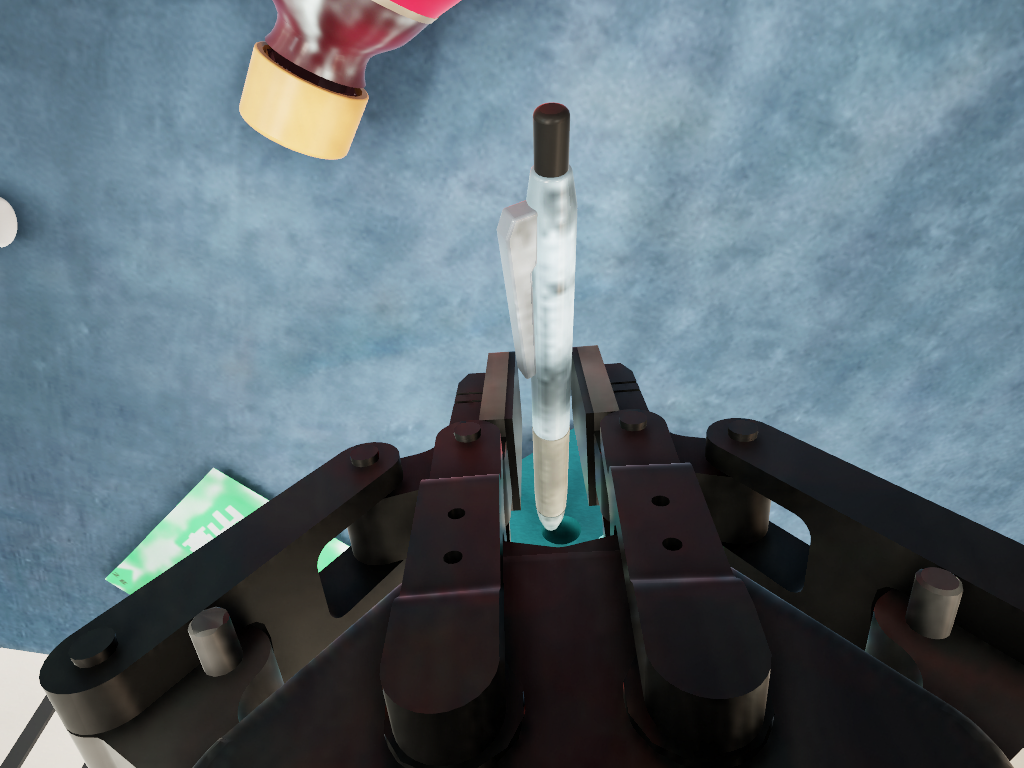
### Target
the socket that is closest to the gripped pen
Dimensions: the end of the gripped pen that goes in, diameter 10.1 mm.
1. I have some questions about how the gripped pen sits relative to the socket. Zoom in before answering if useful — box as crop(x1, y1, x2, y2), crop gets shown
crop(460, 410, 620, 570)
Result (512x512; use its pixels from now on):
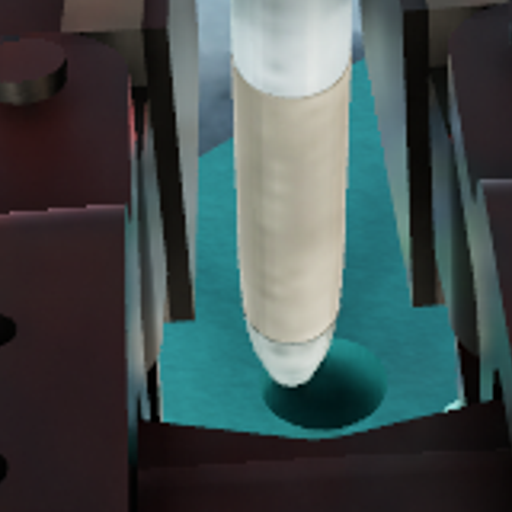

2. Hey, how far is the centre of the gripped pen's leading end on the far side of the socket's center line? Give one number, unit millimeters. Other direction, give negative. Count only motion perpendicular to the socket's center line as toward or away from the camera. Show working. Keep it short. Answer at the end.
Leading end at (290, 367), socket at (323, 382)
Gap along the axis ≈ 1.8 mm
Pushed straight in, it lands at (291, 380)
Its miss has a component of 4.0 px further from the camera
Scale that way ≈ 6.93 px/mm
Offset = 4.0 / 6.93 = 0.6 mm
Answer: 0.6

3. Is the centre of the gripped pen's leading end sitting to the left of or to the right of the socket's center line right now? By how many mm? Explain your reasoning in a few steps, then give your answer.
Leading end at (290, 367), socket at (323, 382)
Gap along the axis ≈ 1.8 mm
Pushed straight in, it lands at (291, 380)
Its miss has a component of 31.5 px to the left
Scale that way ≈ 9.5 px/mm
Offset = 31.5 / 9.5 = 3.3 mm
Answer: 3.3 mm left

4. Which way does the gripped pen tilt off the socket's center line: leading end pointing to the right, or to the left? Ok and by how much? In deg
2 deg left

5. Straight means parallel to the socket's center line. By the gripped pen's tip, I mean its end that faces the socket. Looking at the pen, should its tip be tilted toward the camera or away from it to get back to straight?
toward

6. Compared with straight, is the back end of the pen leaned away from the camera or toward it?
Toward the camera
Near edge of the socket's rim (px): (326, 430)
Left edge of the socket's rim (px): (259, 385)
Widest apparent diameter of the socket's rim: 128 px
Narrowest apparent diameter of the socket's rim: 93 px
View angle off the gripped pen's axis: 29 deg
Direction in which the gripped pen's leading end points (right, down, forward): [0.04, 0.65, 0.76]
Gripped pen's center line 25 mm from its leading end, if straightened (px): (278, 184)
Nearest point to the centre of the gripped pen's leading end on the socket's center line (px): (322, 369)
